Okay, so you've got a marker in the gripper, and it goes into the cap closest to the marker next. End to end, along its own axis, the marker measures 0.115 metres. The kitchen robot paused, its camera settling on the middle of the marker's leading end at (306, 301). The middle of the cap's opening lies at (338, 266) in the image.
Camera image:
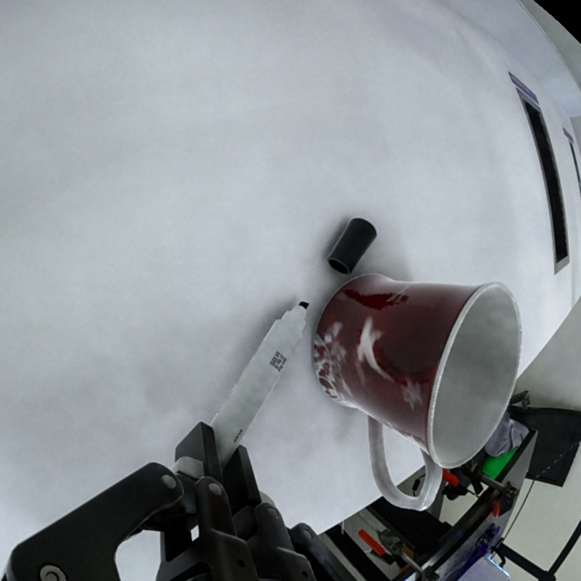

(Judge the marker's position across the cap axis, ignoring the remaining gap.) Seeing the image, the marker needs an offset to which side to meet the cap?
The right
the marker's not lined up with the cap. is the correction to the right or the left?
to the right
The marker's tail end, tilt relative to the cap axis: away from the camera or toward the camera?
toward
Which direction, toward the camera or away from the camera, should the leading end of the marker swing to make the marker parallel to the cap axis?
toward
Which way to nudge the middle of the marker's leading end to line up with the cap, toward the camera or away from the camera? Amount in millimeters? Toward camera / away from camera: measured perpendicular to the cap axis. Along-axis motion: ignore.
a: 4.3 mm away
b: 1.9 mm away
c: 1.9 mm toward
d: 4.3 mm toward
a
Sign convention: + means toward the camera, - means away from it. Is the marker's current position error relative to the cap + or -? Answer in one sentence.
The error is +.
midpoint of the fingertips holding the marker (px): (210, 448)
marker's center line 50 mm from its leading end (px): (260, 378)
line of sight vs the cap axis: 67°
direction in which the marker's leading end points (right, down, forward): [0.51, -0.80, 0.31]
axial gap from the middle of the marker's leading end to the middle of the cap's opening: 30.1 mm
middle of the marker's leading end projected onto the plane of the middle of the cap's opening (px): (334, 260)
